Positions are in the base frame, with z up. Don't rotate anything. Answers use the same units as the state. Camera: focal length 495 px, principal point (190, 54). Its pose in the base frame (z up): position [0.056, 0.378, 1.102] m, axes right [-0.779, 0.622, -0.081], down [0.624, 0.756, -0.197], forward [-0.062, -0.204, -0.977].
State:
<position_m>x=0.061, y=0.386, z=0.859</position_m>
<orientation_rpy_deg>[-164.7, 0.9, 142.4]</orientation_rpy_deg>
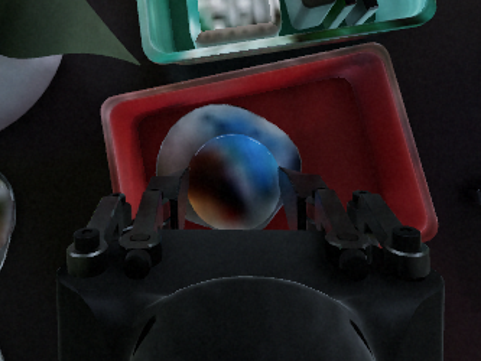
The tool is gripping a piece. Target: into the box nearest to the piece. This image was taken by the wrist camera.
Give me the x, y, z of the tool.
x=0.061, y=0.386, z=0.859

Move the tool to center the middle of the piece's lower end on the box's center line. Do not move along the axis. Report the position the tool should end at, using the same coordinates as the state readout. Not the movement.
x=0.048, y=0.395, z=0.859

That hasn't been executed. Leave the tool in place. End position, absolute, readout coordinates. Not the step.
x=0.061, y=0.386, z=0.859
